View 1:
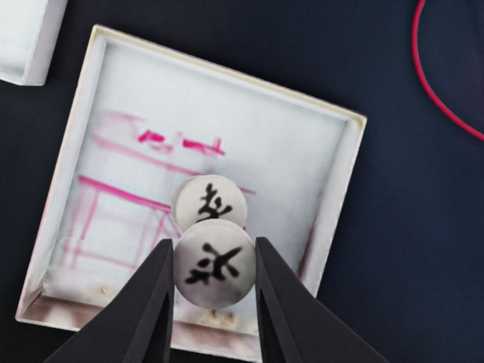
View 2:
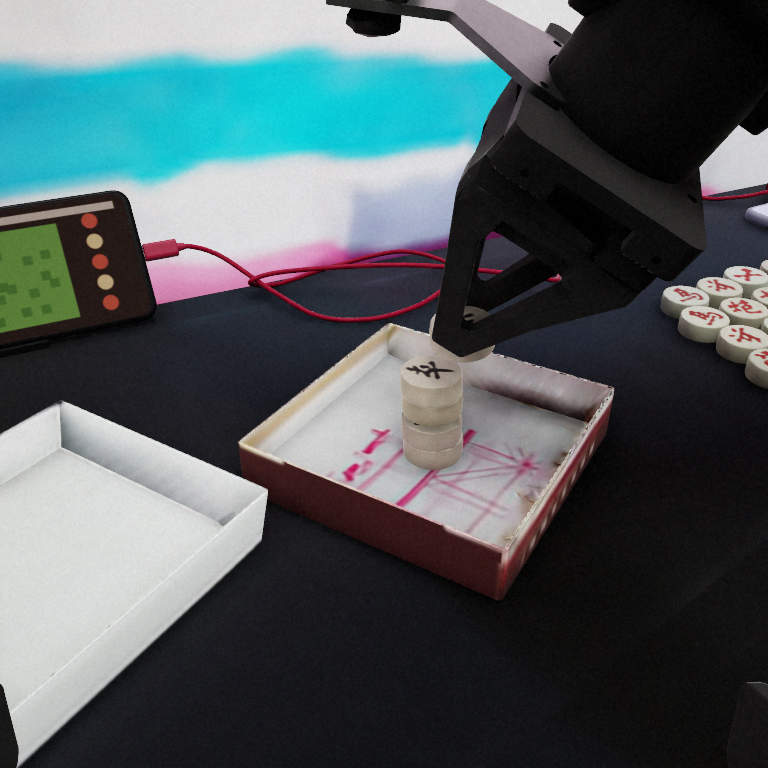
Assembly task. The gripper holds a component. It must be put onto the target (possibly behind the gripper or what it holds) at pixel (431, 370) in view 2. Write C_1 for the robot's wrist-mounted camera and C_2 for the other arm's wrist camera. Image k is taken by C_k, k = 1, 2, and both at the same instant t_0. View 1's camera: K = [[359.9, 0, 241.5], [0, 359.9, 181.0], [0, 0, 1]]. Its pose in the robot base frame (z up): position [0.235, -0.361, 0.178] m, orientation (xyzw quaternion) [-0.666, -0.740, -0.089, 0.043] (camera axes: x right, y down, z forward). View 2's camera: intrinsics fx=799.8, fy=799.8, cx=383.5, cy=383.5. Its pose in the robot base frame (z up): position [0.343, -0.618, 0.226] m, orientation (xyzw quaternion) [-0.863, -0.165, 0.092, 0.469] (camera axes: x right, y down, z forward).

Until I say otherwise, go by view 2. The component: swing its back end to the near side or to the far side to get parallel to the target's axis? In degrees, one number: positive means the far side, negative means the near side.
7
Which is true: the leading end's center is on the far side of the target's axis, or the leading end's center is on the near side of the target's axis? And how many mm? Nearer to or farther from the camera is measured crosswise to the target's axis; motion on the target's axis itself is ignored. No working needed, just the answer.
near side, 3.0 mm
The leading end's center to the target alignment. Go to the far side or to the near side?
far side
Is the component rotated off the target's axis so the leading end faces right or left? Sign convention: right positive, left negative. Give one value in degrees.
2
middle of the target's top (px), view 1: [212, 212]
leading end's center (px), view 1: [215, 257]
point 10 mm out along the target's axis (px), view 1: [215, 217]
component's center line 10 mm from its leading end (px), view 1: [214, 267]
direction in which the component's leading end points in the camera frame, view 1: [-0.07, -0.07, 1.00]
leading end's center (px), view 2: [462, 344]
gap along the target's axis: 15.2 mm
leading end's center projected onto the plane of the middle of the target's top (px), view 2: [460, 375]
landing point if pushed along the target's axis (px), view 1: [210, 246]
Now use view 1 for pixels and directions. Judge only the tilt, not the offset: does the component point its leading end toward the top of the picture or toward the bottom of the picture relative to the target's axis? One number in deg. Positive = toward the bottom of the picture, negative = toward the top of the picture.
0
